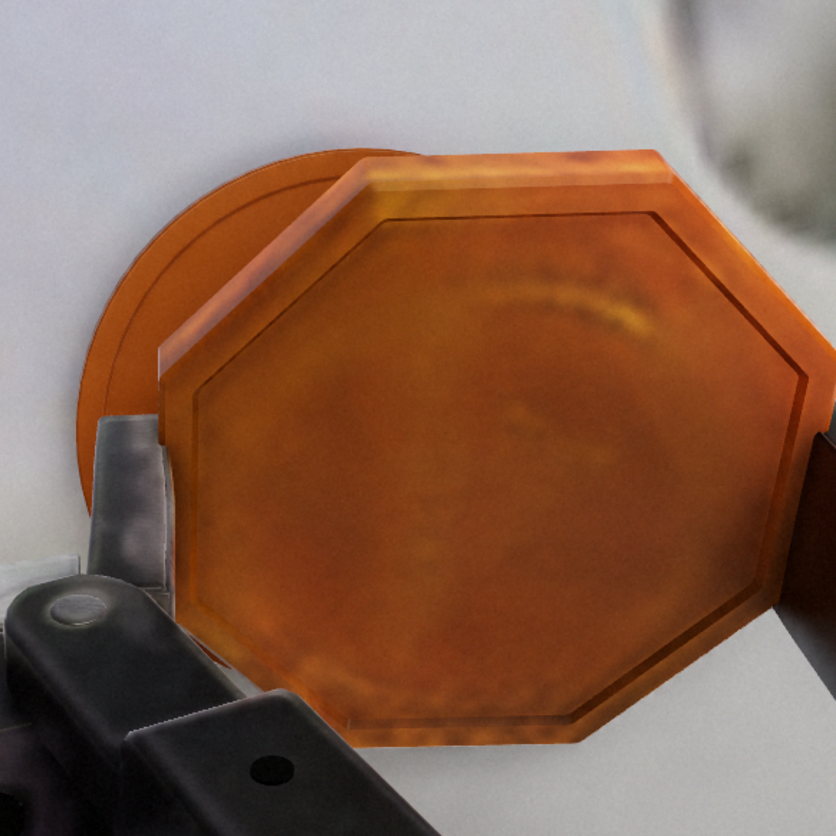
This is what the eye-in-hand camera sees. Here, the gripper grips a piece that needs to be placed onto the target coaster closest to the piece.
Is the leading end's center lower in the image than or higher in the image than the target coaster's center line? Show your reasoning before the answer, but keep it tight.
Leading end at (473, 455), target coaster at (354, 431)
Gap along the axis ≈ 33.2 mm
Pushed straight on, it lands at (392, 397)
Its miss has a component of 33.3 px toward the top of the picture
Scale that way ≈ 8.22 px/mm
Offset = 33.3 / 8.22 = 4.1 mm
So: higher

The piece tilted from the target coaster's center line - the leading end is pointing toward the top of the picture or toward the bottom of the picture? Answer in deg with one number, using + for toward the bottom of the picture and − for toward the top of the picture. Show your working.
Leading end at (473, 455)
10 mm back along its center line: (491, 509)
If it were straight, that would be at (504, 476)
The difference has a component of 33.8 px toward the bottom of the picture
At about 10.33 px/mm, that's 33.8 / 10.33 = 3.3 mm
Its back end leans asin(3.3 / 10) = 19° that way, so its leading end points toward the top of the picture
So: -19

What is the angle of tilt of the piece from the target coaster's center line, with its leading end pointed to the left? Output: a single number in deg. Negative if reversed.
-5

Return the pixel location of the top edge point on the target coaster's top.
(363, 145)

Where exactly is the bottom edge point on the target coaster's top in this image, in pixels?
(346, 698)

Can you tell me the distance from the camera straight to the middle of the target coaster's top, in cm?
20.0 cm

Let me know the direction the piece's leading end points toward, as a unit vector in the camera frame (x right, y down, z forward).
[0.02, -0.51, 0.86]

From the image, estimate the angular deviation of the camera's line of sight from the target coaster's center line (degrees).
17 degrees

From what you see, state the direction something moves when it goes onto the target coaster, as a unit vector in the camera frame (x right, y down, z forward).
[-0.07, -0.20, 0.98]

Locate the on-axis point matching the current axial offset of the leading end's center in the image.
(427, 495)
